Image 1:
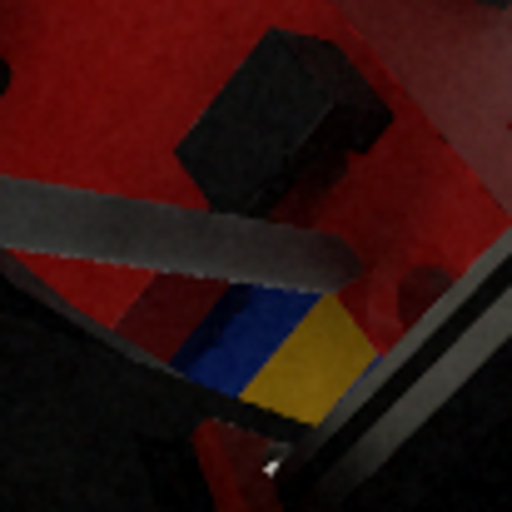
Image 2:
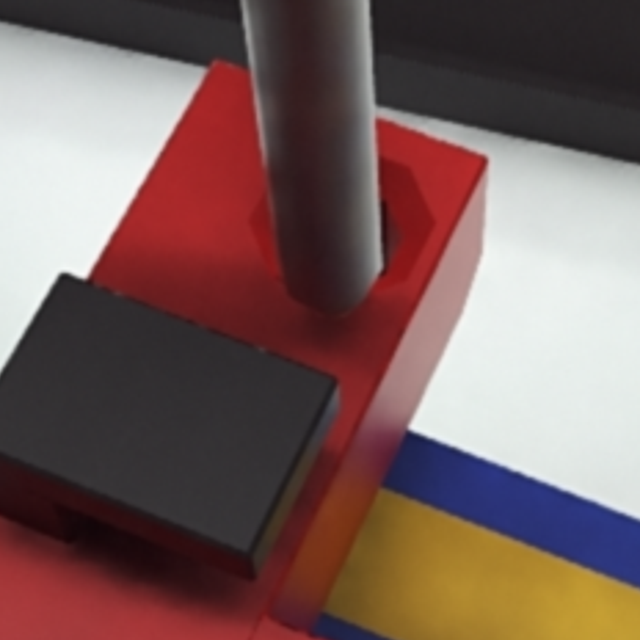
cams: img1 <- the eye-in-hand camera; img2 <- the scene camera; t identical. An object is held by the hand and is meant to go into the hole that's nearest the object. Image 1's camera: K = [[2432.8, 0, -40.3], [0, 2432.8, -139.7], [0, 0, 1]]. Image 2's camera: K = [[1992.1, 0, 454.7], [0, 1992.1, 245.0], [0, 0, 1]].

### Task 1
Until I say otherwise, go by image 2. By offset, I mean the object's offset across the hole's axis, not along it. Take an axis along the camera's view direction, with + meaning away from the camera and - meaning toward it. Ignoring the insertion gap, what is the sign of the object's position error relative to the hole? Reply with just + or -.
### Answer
-

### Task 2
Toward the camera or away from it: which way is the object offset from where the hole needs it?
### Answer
Toward

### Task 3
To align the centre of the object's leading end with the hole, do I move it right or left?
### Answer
Right

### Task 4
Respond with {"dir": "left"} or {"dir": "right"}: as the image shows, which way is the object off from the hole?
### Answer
{"dir": "left"}

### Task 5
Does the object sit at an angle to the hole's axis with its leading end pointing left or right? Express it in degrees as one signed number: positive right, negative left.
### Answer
0.7

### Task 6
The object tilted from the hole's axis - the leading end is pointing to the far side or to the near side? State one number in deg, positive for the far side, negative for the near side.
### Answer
-1.2
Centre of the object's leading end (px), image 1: (356, 268)
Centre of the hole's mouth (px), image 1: (414, 300)
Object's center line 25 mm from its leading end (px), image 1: (197, 242)
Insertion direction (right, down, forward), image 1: [0.72, 0.20, 0.66]
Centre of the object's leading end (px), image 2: (333, 305)
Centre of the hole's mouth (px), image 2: (341, 221)
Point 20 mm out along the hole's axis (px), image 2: (331, 42)
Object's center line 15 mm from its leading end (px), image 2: (321, 175)
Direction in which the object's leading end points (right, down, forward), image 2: [-0.01, 0.52, 0.85]
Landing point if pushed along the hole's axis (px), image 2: (333, 315)
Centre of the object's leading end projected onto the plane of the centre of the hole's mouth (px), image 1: (364, 269)
